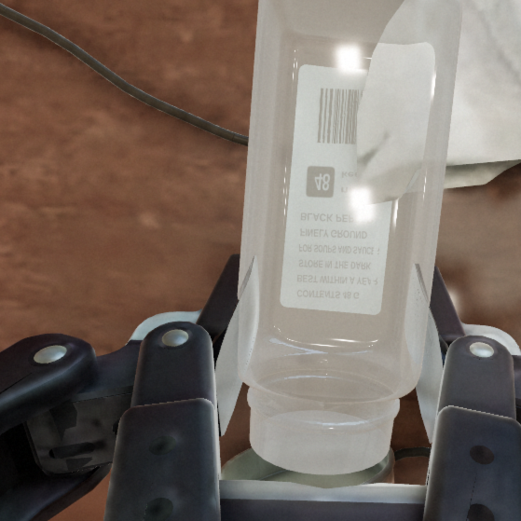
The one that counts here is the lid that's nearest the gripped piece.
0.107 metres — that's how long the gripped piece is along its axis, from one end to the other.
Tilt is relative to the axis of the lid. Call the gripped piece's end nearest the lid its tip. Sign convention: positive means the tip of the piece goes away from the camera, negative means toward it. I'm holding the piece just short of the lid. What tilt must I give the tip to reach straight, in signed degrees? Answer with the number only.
-7

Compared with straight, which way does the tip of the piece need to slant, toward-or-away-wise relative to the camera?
Toward the camera

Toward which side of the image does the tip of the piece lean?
Left

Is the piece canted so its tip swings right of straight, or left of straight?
Left

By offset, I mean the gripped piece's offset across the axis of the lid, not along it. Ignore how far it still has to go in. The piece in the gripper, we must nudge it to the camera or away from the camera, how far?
To the camera, 1.9 mm.

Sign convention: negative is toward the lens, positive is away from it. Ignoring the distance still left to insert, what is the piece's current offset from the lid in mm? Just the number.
1.9

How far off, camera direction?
1.9 mm too far from the camera.

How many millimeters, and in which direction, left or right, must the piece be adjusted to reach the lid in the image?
4.1 mm, left

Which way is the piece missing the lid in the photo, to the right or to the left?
It's missing it to the right.

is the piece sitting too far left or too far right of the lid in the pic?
too far right
